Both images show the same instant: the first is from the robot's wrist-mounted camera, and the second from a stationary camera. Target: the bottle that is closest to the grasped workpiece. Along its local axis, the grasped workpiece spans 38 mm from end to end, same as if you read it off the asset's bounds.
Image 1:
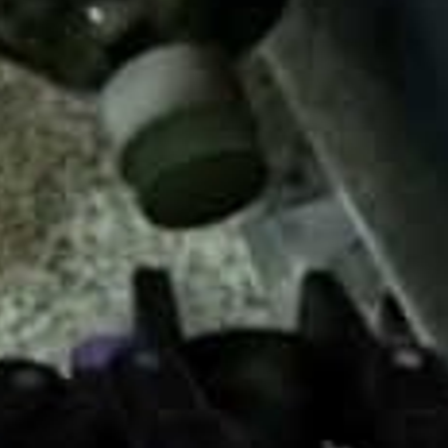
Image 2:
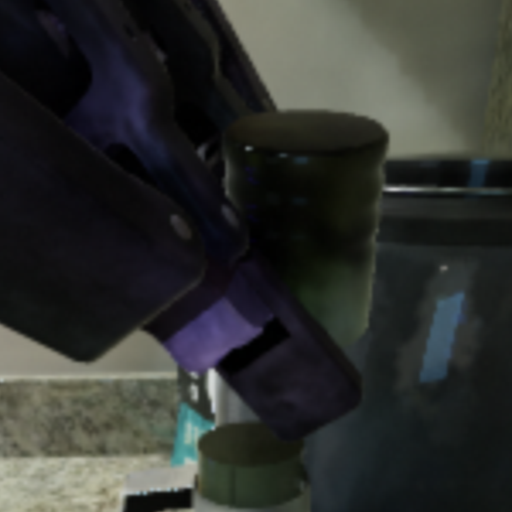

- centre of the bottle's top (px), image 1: [206, 192]
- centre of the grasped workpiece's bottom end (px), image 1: [242, 357]
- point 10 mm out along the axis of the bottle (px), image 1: [221, 234]
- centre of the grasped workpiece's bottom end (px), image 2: [298, 318]
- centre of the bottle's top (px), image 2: [250, 442]
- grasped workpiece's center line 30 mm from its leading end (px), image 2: [303, 174]
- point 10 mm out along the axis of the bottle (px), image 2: [250, 404]
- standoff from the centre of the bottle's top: 31.5 mm
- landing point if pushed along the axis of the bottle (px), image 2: [295, 446]
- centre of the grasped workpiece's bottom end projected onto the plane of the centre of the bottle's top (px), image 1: [196, 223]
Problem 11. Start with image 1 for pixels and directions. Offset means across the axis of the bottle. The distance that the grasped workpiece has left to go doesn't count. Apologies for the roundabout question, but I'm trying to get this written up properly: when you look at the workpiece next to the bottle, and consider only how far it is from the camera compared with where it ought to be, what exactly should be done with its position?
Move it closer to the camera
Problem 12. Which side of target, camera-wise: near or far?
Far.
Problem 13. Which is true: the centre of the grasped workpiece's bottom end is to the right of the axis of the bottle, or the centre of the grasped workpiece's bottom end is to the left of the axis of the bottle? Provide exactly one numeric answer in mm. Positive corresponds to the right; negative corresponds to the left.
-4.1
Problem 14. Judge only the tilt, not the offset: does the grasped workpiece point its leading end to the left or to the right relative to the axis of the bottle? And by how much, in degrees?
right, 14°
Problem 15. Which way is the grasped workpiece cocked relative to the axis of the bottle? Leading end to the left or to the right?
right
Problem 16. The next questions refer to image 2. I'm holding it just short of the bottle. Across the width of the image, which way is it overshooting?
To the right.
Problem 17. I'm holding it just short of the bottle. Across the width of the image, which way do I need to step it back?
To the left.
